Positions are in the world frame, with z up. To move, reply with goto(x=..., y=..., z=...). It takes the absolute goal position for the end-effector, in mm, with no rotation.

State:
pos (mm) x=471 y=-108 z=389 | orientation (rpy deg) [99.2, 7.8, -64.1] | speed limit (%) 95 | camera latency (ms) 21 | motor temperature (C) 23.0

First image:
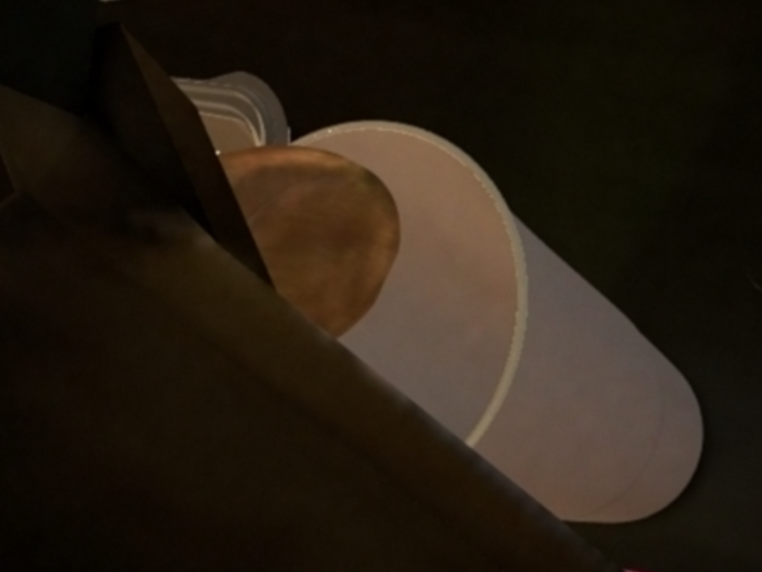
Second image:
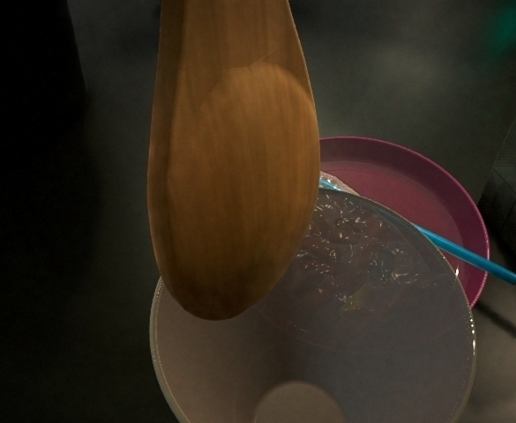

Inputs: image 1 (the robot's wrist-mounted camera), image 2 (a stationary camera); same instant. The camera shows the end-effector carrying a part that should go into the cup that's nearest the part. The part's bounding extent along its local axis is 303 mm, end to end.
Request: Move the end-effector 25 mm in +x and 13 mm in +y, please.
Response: goto(x=496, y=-95, z=389)
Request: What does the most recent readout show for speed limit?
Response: 95%
